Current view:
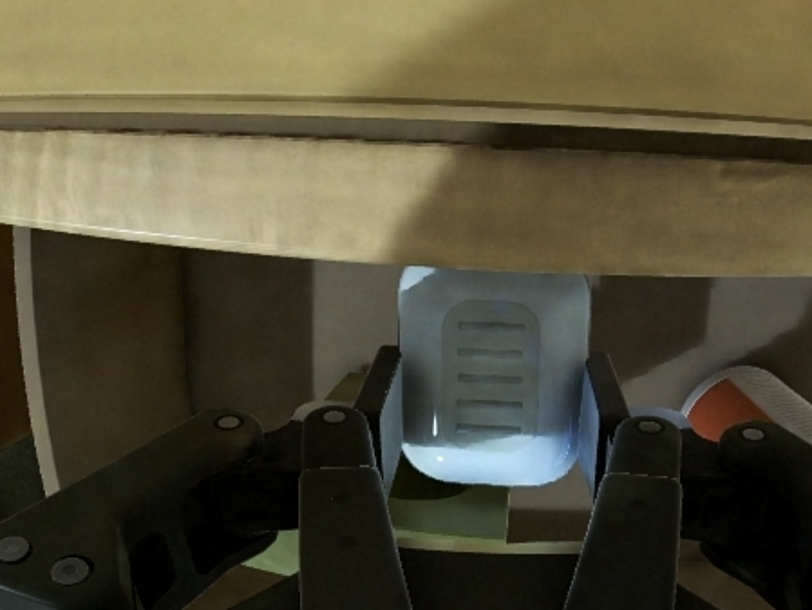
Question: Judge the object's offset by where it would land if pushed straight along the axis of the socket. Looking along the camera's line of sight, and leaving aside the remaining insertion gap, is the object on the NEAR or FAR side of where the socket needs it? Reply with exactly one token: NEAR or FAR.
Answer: NEAR
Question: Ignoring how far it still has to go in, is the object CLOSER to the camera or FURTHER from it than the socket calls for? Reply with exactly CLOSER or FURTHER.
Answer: CLOSER
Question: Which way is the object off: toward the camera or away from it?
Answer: Toward the camera, 9.3 mm.
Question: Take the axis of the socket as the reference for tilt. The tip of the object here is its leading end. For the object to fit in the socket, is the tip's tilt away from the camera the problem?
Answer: No
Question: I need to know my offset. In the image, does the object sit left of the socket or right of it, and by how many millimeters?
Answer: Right of it, 27.4 mm
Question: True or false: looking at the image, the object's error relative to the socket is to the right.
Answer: True
